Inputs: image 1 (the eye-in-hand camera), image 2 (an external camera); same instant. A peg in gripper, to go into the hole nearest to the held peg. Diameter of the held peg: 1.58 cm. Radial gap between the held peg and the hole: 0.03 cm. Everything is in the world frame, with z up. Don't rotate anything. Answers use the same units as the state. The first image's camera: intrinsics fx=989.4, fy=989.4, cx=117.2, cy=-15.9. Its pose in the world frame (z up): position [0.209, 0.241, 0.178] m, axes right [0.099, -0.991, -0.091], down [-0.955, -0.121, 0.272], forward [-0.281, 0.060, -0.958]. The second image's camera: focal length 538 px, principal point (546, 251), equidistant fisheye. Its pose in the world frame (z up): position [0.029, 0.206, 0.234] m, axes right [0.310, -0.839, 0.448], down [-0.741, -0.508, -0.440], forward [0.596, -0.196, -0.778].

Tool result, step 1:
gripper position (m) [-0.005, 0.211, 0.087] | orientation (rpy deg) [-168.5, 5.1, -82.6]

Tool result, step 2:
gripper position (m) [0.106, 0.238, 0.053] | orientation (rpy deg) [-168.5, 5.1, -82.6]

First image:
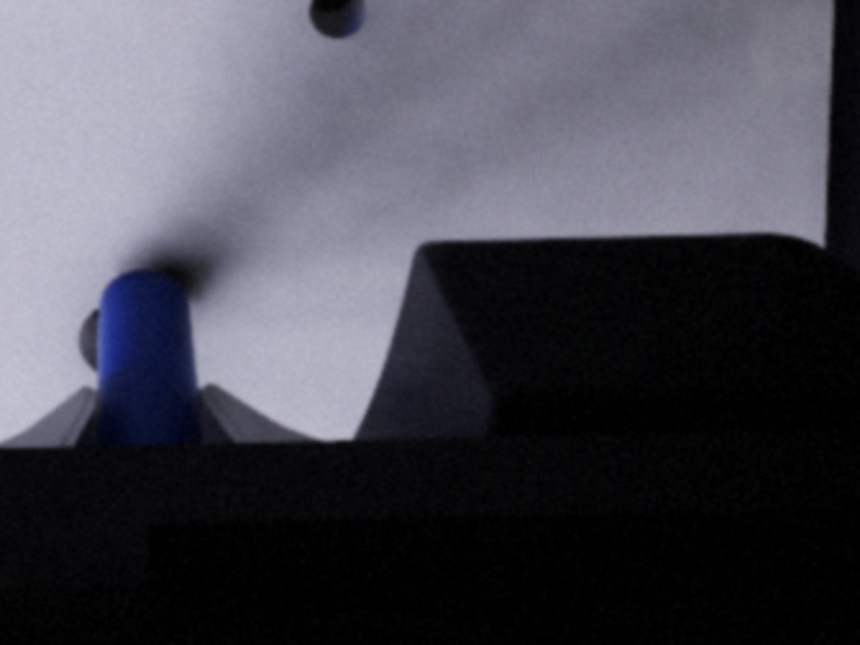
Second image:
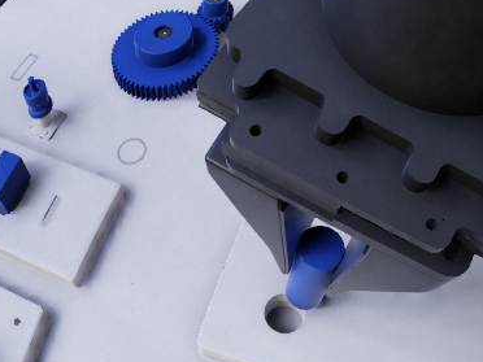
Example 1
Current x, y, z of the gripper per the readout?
[0.106, 0.238, 0.053]

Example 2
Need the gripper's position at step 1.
[-0.005, 0.211, 0.087]
